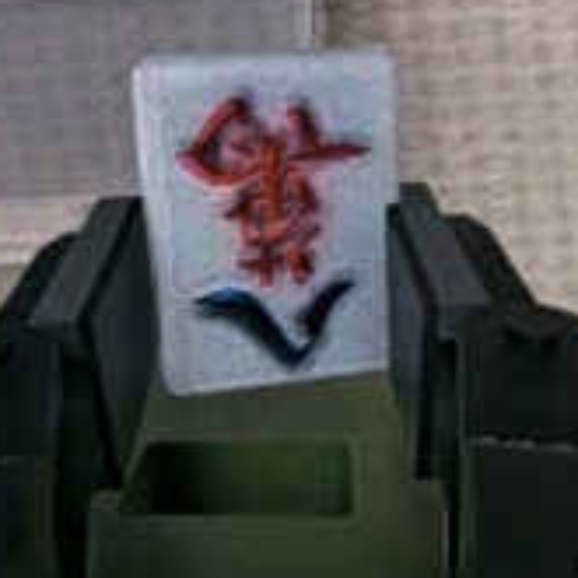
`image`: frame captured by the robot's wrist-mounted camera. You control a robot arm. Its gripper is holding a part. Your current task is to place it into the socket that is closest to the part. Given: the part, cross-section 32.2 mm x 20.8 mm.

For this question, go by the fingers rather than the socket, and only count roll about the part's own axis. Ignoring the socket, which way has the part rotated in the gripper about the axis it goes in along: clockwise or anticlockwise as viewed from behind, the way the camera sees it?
anticlockwise

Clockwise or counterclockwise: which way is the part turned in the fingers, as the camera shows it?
counterclockwise

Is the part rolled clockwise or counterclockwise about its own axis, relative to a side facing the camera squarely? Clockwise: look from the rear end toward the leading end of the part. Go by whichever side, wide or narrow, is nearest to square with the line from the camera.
Counterclockwise

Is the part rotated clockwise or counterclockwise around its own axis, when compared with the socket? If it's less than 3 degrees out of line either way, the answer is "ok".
Counterclockwise

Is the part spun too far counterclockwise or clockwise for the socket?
Counterclockwise

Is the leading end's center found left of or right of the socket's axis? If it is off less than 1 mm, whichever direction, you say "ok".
Right

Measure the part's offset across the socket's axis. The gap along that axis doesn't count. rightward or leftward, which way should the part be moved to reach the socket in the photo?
leftward

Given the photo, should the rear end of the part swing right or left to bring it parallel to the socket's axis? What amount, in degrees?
Right, 1 degree

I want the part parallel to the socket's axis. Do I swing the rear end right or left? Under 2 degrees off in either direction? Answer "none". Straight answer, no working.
none

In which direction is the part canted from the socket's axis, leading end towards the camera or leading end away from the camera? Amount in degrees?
Towards, 1 degree
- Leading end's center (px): (272, 360)
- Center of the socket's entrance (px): (240, 475)
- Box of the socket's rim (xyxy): [112, 442, 354, 517]
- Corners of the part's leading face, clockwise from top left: (154, 352), (354, 328), (405, 370), (168, 401)
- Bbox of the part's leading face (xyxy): [154, 328, 405, 401]
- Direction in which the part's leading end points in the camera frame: [0.05, 0.98, 0.20]
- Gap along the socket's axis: 17.8 mm
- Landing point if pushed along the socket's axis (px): (276, 473)
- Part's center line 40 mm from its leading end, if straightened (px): (261, 74)
